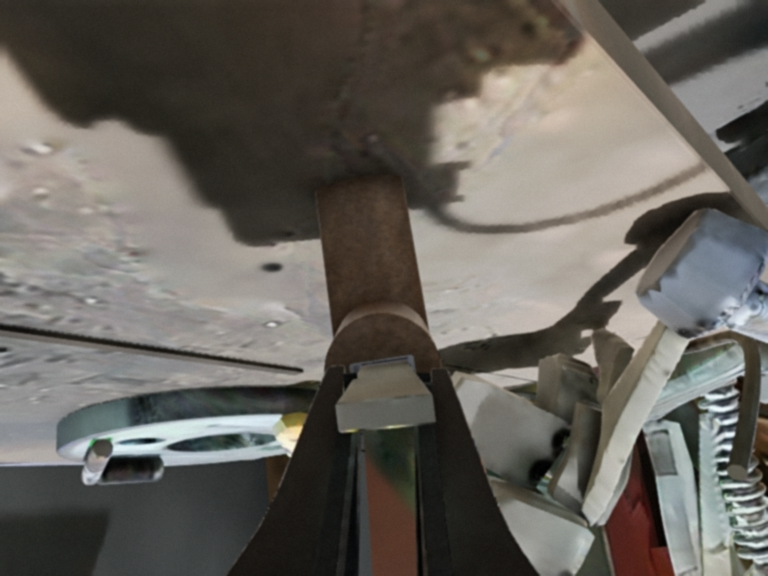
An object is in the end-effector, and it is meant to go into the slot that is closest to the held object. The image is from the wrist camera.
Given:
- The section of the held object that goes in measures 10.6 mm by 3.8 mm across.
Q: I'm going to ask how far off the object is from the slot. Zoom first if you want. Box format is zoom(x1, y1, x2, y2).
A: zoom(330, 340, 450, 460)
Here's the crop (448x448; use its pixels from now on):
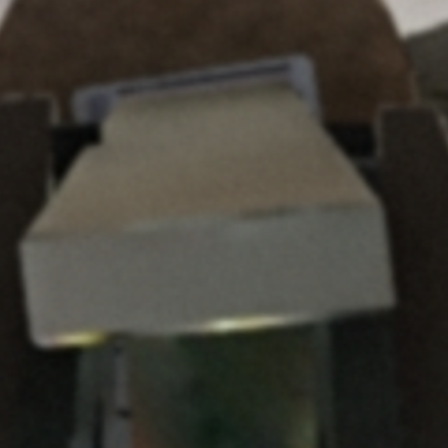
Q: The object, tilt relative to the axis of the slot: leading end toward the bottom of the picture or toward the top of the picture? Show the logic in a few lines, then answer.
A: Leading end at [206, 125]
50 mm back along its center line: [203, 266]
If it were straight, that would be at [209, 417]
The difference has a component of 148.6 px toward the top of the picture
At about 29.34 px/mm, that's 148.6 / 29.34 = 5.1 mm
Its tail end leans asin(5.1 / 50) = 6° that way, so its leading end points toward the bottom of the picture
Answer: Down
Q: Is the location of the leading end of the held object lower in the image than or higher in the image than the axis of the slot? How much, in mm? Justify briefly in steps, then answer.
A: Leading end at [206, 125], slot at [197, 120]
Gap along the axis ≈ 3.0 mm
Pushed straight in, it lands at [205, 114]
Its miss has a component of 5.7 px toward the top of the picture
Scale that way ≈ 18.37 px/mm
Offset = 5.7 / 18.37 = 0.3 mm
Answer: 0.3 mm higher
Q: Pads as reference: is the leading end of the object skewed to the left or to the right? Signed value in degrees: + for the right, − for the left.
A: -1
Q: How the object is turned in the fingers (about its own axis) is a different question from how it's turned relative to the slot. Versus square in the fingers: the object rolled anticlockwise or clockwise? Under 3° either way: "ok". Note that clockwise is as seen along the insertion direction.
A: Anticlockwise
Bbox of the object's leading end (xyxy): [112, 78, 299, 172]
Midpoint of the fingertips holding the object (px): [212, 176]
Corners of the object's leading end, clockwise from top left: [112, 101], [290, 78], [299, 150], [121, 172]
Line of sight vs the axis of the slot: 11°
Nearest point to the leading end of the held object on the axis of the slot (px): [197, 131]
